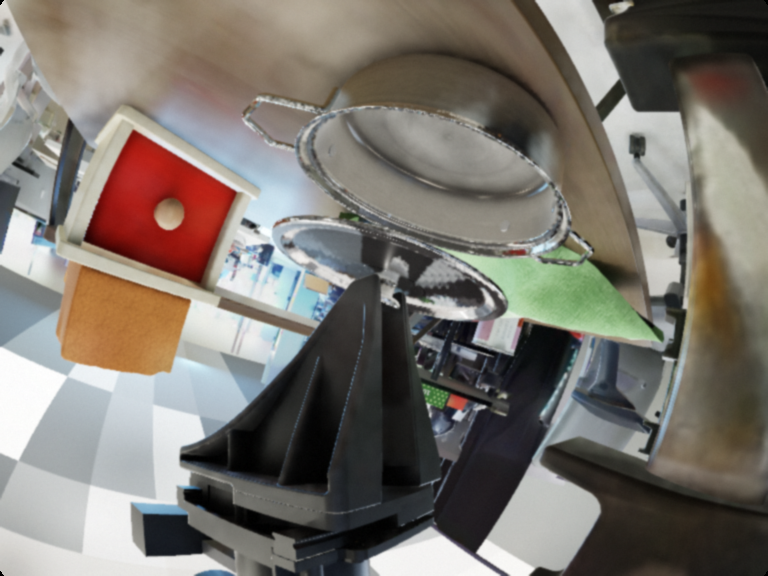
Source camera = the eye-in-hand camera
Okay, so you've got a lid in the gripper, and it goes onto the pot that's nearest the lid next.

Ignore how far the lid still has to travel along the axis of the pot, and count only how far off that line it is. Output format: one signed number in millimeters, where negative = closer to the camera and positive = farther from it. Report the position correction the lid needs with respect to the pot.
-23.7
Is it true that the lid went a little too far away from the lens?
Yes
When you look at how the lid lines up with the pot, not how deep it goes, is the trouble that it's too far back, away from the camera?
Yes
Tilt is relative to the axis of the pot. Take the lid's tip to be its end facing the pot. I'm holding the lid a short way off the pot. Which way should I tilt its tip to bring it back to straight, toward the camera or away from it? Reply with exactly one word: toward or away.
toward
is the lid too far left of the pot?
yes
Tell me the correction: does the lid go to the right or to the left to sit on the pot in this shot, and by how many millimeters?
To the right, 5.1 millimeters
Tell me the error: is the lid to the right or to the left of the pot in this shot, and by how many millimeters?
To the left, 5.1 millimeters
